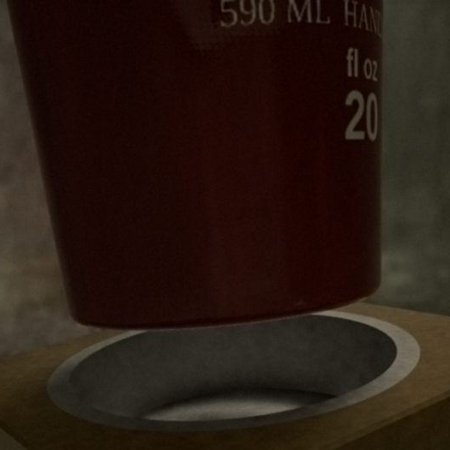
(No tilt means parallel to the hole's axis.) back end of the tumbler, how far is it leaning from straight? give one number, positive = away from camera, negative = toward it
+6°
